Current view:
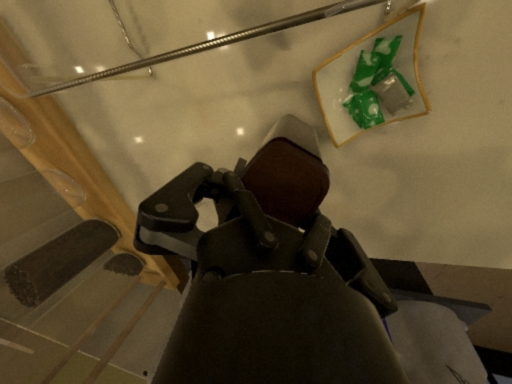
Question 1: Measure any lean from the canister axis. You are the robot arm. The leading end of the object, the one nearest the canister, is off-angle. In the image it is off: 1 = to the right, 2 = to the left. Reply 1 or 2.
2
